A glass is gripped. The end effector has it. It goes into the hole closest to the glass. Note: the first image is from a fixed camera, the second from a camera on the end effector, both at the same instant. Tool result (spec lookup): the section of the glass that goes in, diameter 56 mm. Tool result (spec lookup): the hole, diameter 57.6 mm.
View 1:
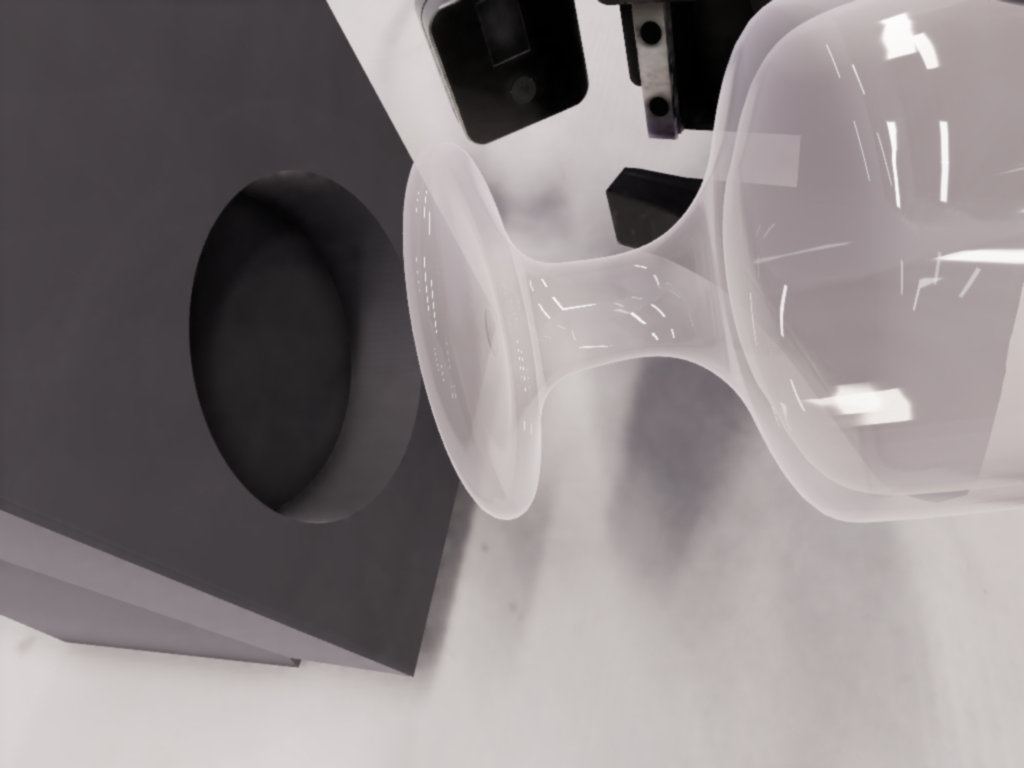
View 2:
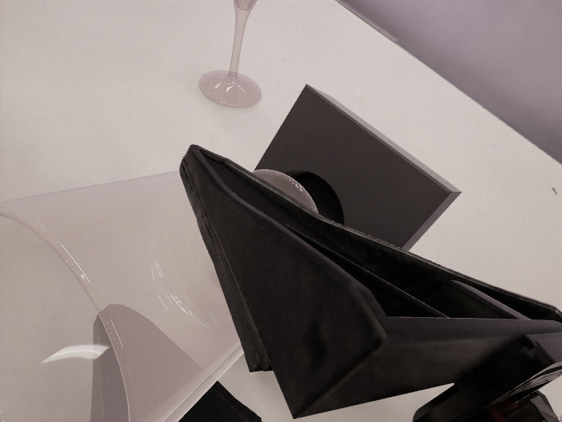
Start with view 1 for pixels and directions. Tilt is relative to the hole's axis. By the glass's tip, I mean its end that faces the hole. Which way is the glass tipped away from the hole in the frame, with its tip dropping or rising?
dropping
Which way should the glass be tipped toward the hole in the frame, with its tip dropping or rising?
rising
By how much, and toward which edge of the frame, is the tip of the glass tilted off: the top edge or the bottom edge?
6° toward the bottom edge
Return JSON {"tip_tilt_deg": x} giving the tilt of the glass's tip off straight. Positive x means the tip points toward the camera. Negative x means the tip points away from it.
{"tip_tilt_deg": 10}
